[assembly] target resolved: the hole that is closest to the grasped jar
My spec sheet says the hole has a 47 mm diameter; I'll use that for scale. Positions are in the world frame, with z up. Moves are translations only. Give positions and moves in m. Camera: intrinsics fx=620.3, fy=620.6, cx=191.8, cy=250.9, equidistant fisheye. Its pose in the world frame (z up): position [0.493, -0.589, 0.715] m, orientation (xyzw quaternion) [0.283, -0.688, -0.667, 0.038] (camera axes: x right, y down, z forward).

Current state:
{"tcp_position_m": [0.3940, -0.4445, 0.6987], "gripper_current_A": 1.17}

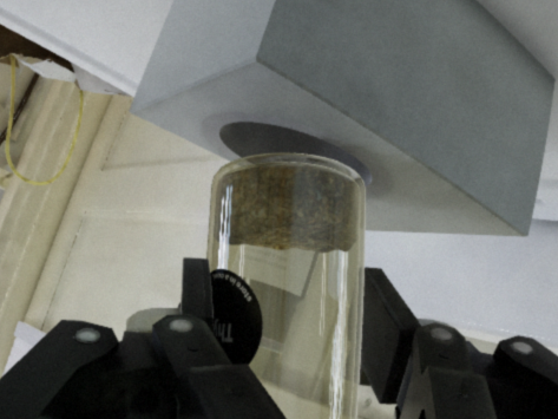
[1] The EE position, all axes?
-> [0.3940, -0.4445, 0.6987]
